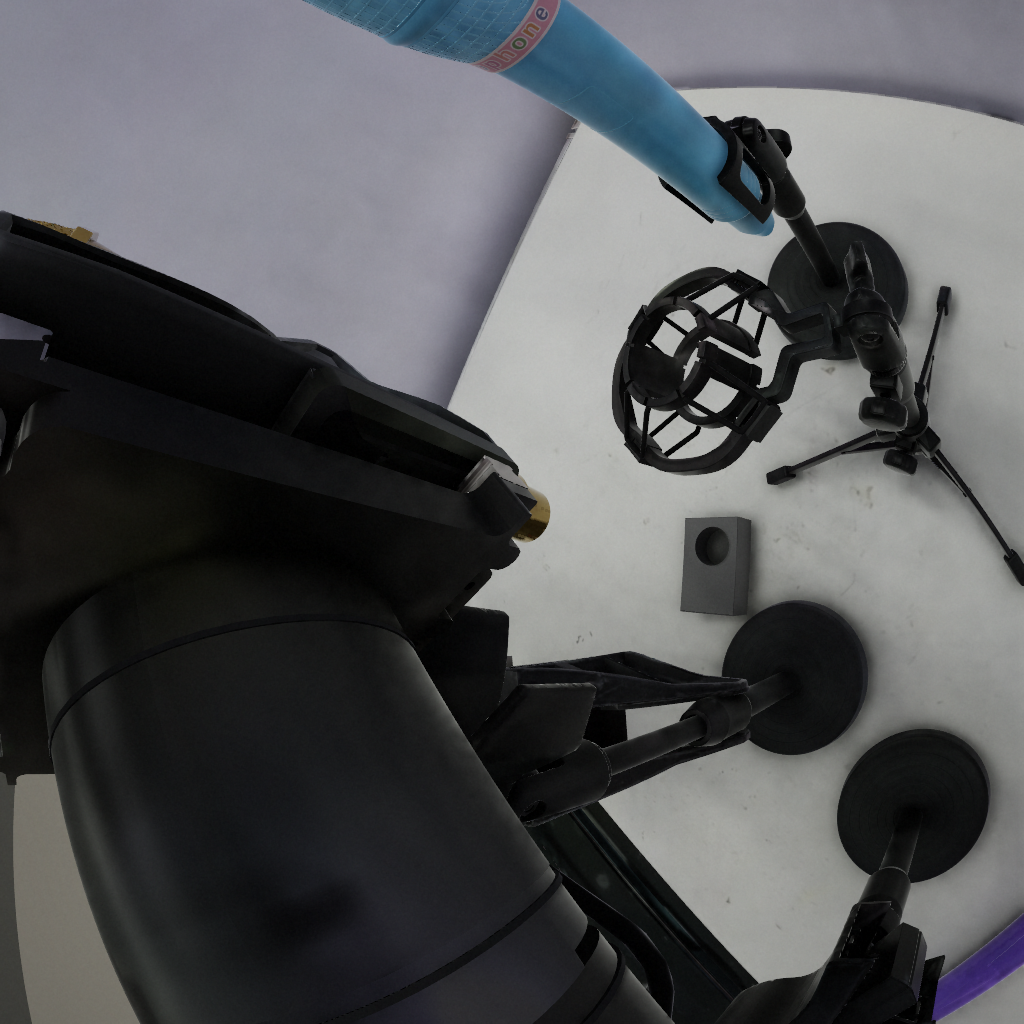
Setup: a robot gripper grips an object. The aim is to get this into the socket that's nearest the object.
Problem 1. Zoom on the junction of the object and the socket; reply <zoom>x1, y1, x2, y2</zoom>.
<zoom>480, 360, 800, 680</zoom>
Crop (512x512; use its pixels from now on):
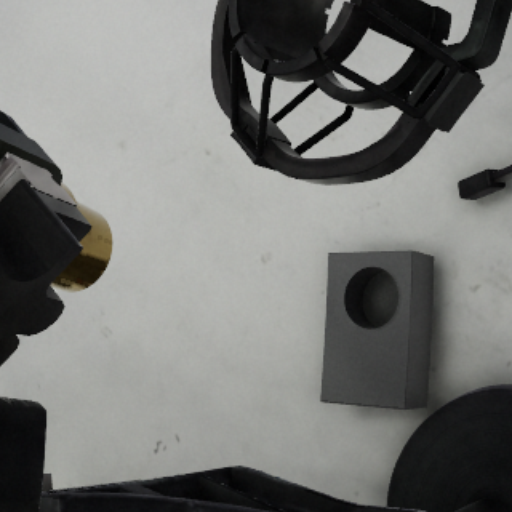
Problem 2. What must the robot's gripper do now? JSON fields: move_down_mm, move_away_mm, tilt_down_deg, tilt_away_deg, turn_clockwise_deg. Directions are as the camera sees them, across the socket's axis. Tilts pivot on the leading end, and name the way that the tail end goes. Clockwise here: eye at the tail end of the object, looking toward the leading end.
{"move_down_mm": 1.1, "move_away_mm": -1.5, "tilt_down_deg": 9, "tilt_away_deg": 9, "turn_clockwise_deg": 0}
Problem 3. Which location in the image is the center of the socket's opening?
(371, 297)
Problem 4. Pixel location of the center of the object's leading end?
(78, 250)
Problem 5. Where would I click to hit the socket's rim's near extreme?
(398, 301)
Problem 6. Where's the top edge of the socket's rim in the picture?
(375, 266)
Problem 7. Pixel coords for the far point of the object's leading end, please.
(46, 244)
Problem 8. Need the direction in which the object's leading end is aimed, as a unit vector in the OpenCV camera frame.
[0.61, 0.25, 0.75]
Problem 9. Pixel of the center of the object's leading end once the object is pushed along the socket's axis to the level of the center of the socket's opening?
(368, 295)
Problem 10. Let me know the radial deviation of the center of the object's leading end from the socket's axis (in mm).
2 mm
